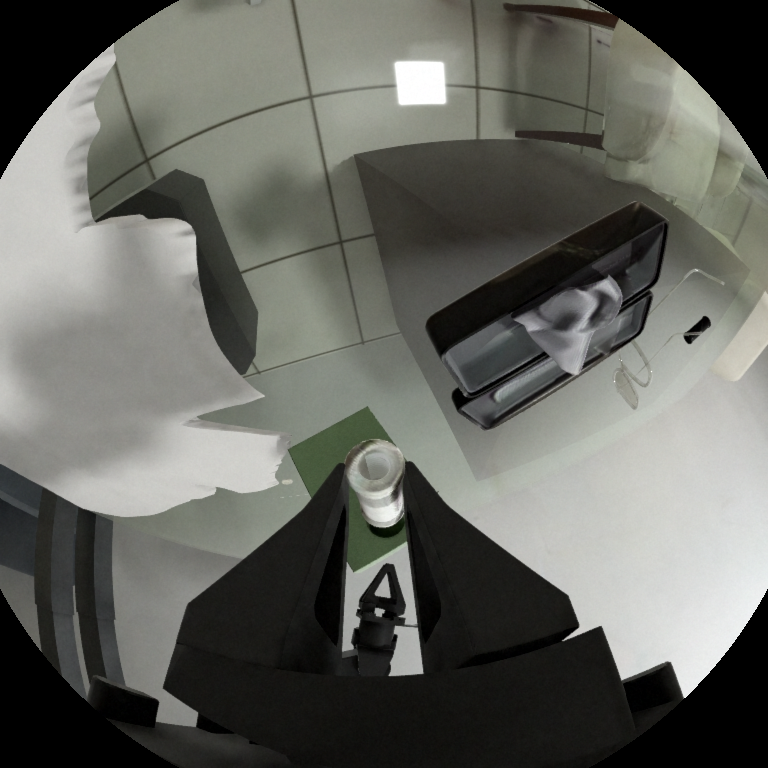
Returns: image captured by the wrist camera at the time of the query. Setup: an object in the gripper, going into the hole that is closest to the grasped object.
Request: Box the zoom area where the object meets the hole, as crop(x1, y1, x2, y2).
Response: crop(300, 450, 430, 580)
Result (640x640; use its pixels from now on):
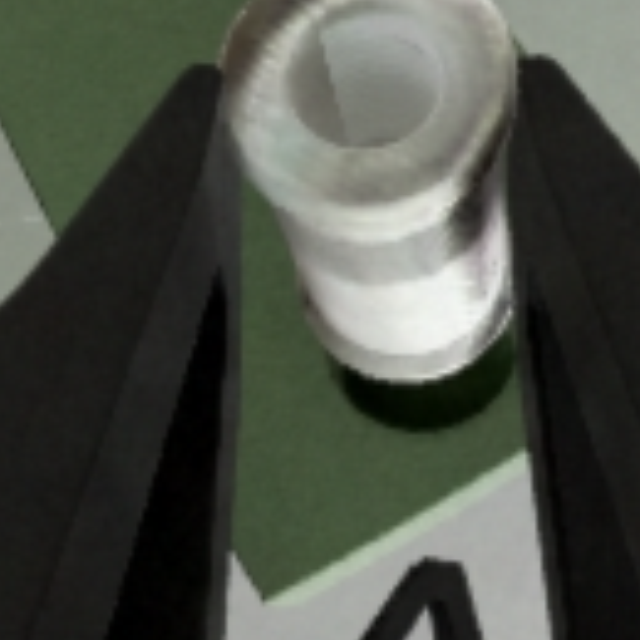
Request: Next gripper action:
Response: Swing the object's back end 4° down in the image, pivoting on its leading end. Then slide it straight in.
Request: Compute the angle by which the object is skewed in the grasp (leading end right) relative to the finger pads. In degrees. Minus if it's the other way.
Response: 4
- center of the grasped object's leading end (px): [408, 279]
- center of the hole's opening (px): [420, 338]
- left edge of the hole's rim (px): [322, 339]
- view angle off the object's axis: 17°
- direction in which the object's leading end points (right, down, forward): [0.07, 0.64, 0.76]
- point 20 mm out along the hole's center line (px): [410, 304]
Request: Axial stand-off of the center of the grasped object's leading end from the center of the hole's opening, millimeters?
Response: Hard to tell from nearly end-on: probably 30 to 49 mm. A side view would help.
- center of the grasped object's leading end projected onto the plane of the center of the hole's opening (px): [424, 339]
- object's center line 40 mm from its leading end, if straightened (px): [376, 159]
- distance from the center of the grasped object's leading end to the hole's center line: 0 mm
